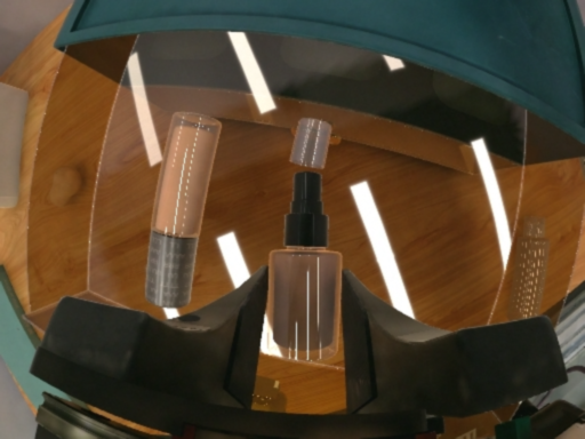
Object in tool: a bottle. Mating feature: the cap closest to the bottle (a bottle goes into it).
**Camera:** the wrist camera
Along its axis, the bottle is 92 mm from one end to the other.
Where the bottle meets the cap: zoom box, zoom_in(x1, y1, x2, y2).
zoom_in(220, 90, 400, 270)
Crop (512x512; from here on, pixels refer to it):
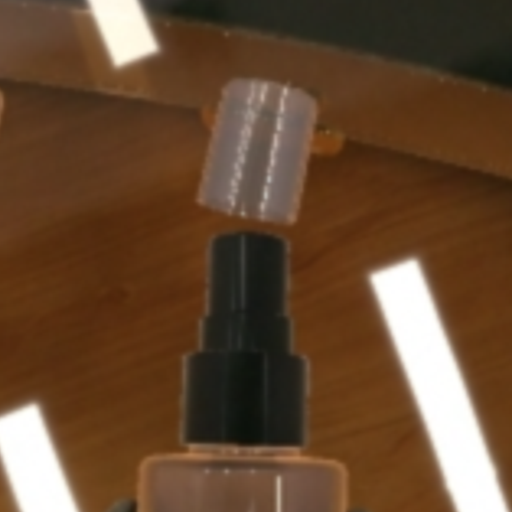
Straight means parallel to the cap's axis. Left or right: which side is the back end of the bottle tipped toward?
Right
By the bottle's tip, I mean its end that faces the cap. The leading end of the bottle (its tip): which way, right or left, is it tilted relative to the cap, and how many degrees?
Left, 10°
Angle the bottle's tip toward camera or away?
toward
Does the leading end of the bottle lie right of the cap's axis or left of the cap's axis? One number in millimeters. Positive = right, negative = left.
1.6
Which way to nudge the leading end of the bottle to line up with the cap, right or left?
Left
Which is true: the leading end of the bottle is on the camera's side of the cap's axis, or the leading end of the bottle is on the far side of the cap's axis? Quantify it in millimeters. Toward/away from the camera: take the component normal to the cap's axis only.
Can't tell exactly from this view: somewhere between 24.0 mm to the camera's side and 3.0 mm to the camera's side. I'd look again from closer, or from another side.
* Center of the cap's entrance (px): [246, 211]
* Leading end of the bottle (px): [248, 240]
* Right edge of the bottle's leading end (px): [288, 242]
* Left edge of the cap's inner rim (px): [201, 201]
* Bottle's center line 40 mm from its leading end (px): [243, 460]
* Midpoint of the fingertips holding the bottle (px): [243, 495]
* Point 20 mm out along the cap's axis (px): [225, 312]
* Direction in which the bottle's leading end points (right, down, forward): [0.03, -0.99, 0.11]
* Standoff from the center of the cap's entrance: 6.2 mm
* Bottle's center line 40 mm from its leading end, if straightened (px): [203, 452]
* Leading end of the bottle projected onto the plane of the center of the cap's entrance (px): [255, 208]
